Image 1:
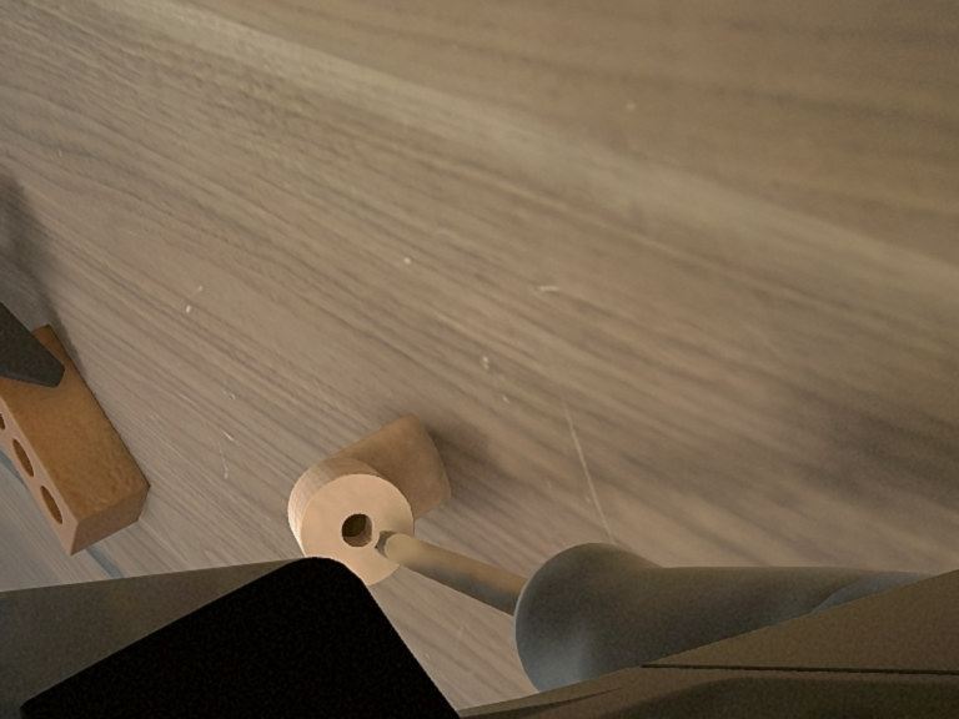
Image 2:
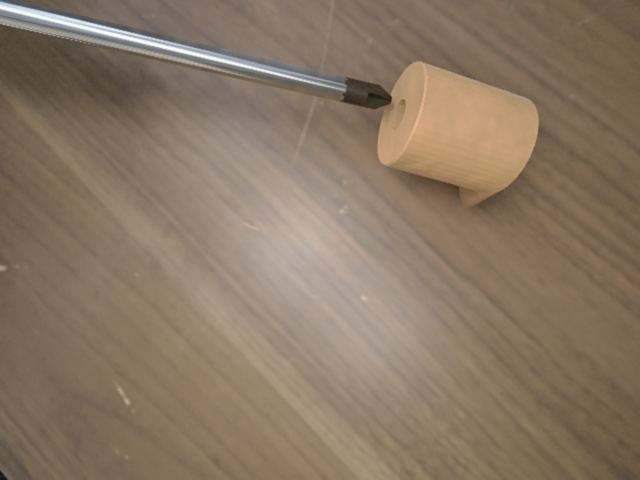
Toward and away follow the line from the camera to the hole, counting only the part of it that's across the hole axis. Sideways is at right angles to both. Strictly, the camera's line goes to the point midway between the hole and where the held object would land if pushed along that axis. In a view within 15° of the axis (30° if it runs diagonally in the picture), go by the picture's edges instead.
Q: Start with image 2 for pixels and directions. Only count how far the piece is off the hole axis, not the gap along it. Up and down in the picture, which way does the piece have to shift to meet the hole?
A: Down
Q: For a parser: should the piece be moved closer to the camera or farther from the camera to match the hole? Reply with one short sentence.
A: It should be moved closer to the camera.
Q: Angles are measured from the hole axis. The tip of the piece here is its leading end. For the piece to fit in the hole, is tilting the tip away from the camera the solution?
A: Yes
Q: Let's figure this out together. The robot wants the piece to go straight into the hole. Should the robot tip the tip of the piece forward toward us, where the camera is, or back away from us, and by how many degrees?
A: Back away from us, 5 degrees.
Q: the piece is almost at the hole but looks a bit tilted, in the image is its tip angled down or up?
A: its tip is angled up.
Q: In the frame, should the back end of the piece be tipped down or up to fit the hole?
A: up
